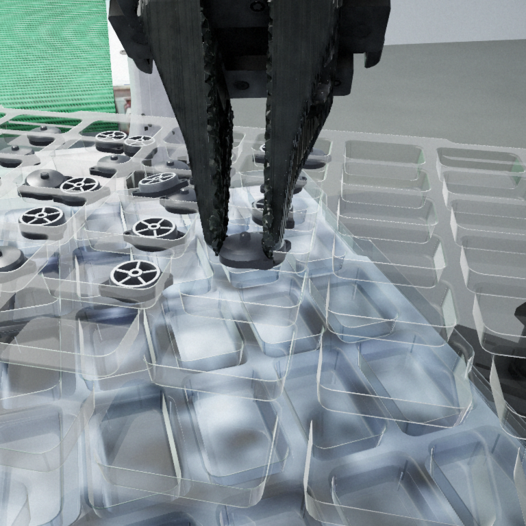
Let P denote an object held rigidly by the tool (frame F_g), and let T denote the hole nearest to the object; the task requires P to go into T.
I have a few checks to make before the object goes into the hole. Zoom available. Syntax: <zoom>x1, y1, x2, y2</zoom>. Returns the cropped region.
<zoom>110, 130, 340, 360</zoom>
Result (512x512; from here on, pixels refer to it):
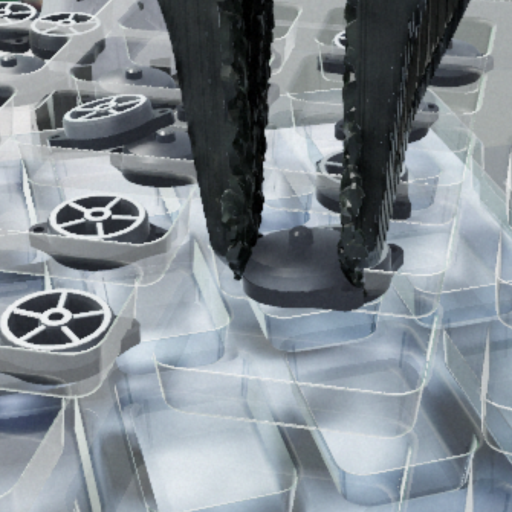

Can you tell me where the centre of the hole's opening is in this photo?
[298, 328]

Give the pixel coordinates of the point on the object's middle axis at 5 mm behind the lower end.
[301, 252]

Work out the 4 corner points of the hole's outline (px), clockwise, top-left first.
[191, 269], [442, 297], [423, 395], [141, 361]

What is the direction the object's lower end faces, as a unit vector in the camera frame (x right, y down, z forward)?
[0.05, 0.91, 0.42]

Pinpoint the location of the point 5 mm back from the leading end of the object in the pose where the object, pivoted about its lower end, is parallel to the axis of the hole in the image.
[303, 254]

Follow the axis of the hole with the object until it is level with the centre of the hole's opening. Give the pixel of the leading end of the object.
[303, 312]

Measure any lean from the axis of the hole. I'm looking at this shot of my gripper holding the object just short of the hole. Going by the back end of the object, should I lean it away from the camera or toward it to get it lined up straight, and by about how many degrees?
Toward the camera, 8°

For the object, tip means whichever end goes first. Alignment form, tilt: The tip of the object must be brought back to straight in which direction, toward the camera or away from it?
The tip must be brought back 8° away from the camera.

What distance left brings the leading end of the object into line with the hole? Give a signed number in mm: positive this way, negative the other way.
0.8

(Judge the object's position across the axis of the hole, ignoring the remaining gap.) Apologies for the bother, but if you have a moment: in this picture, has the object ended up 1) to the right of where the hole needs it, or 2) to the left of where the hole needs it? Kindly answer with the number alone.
1

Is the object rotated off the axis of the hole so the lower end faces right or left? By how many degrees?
right, 3°

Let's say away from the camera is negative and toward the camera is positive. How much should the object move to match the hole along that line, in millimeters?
+4.4 mm
